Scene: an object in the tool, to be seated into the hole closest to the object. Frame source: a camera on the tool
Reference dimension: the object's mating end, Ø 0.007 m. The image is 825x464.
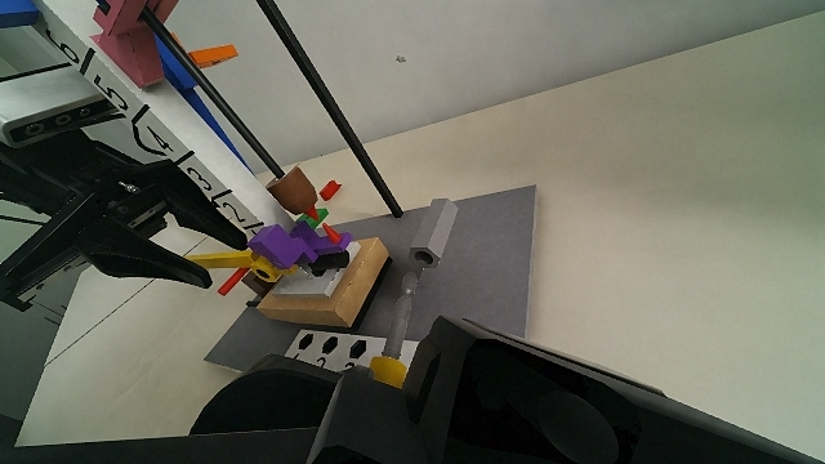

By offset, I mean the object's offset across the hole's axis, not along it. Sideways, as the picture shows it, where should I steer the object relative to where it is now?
Further right

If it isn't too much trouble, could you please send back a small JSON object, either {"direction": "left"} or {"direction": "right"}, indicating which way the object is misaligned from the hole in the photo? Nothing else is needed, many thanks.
{"direction": "left"}

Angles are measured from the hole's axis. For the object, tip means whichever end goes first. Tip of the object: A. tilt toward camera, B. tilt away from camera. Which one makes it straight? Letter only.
A

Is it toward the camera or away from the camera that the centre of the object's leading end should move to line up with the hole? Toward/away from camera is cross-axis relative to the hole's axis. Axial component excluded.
Toward

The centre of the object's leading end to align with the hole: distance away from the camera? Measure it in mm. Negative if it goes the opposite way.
-3

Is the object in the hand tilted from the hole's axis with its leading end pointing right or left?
Left

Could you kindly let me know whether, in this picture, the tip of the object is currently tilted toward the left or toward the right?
The tip is tilted toward the left.

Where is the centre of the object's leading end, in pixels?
(411, 273)

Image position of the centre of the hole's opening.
(423, 257)

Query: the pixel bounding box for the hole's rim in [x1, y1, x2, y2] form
[414, 251, 433, 264]

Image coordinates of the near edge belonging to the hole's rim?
(426, 252)

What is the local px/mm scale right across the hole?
1.9

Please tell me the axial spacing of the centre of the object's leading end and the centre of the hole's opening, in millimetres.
10 mm
